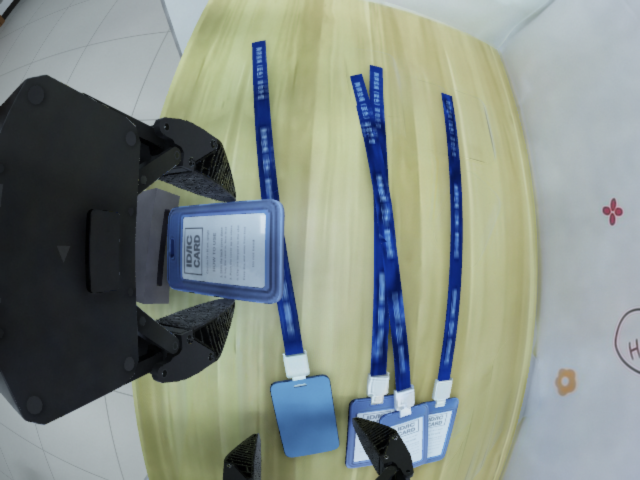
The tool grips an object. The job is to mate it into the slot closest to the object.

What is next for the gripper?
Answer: Swing the object's rear end 4° towards the camera, pivoting on its leading end. Twist it 7° clockwise, as seen from its rear end. Move the object 0.6 mm up in the image and 4.2 mm away from the camera. Then push it straight in.
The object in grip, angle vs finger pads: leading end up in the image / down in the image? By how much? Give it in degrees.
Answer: 0°
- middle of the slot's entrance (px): [162, 247]
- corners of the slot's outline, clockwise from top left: [165, 208], [170, 209], [162, 286], [156, 286]
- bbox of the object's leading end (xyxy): [166, 212, 172, 283]
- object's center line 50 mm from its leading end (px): [211, 249]
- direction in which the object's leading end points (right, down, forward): [-0.94, -0.01, 0.33]
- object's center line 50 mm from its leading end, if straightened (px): [207, 249]
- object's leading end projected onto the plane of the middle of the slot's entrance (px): [158, 247]
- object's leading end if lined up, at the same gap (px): [172, 247]
